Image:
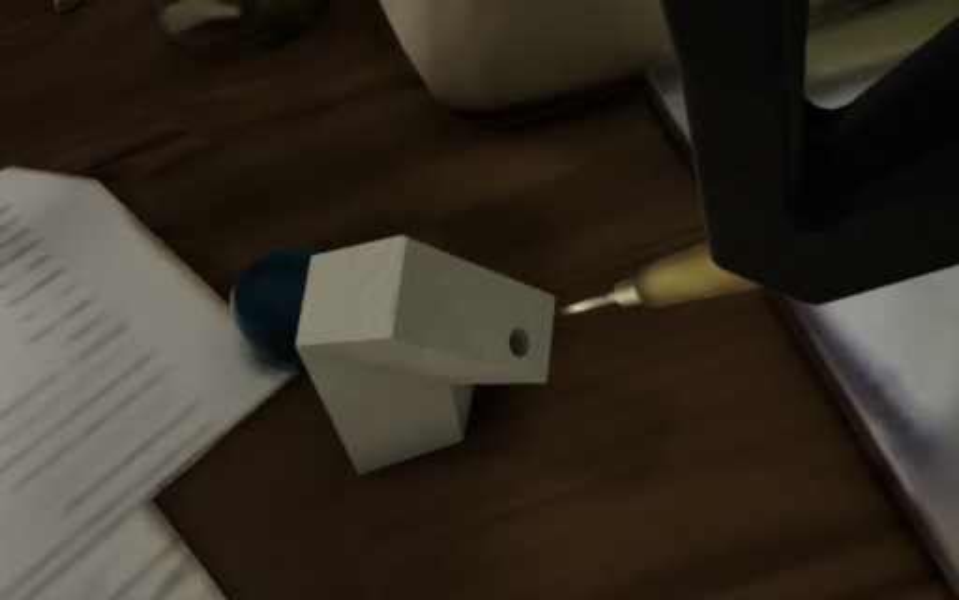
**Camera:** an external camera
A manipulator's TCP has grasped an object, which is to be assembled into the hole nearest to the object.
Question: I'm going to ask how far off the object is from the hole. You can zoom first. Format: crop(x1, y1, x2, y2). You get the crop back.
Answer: crop(480, 160, 840, 520)
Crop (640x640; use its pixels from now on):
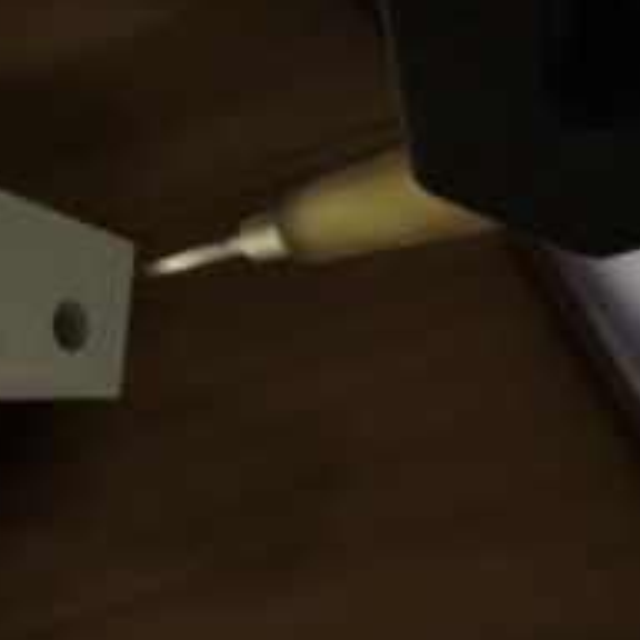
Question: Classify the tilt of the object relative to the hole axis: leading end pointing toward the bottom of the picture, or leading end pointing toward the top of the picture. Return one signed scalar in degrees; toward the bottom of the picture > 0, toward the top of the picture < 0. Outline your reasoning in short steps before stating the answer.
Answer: Leading end at (132, 275)
30 mm back along its center line: (376, 205)
If it were straight, that would be at (414, 248)
The difference has a component of 44.9 px toward the top of the picture
At about 12.36 px/mm, that's 44.9 / 12.36 = 3.6 mm
Its tail end leans asin(3.6 / 30) = 7° that way, so its leading end points toward the bottom of the picture
Answer: 7
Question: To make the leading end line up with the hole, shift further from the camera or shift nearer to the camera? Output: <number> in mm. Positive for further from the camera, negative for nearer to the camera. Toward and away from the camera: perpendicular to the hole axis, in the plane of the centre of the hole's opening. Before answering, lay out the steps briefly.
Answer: Leading end at (132, 275), hole at (70, 326)
Gap along the axis ≈ 13.2 mm
Pushed straight in, it lands at (34, 285)
Its miss has a component of 33.3 px nearer to the camera
Scale that way ≈ 6.51 px/mm
Offset = 33.3 / 6.51 = 5.1 mm
Answer: 5.1
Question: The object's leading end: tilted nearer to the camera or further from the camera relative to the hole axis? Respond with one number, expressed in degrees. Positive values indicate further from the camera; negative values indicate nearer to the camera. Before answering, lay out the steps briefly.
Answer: Leading end at (132, 275)
30 mm back along its center line: (376, 205)
If it were straight, that would be at (414, 248)
The difference has a component of 28.1 px nearer to the camera
At about 6.28 px/mm, that's 28.1 / 6.28 = 4.5 mm
Its tail end leans asin(4.5 / 30) = 9° that way, so its leading end points further from the camera
Answer: 9
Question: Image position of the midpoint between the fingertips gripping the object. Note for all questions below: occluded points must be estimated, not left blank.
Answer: (508, 147)
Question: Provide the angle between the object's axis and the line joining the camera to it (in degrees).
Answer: 42°
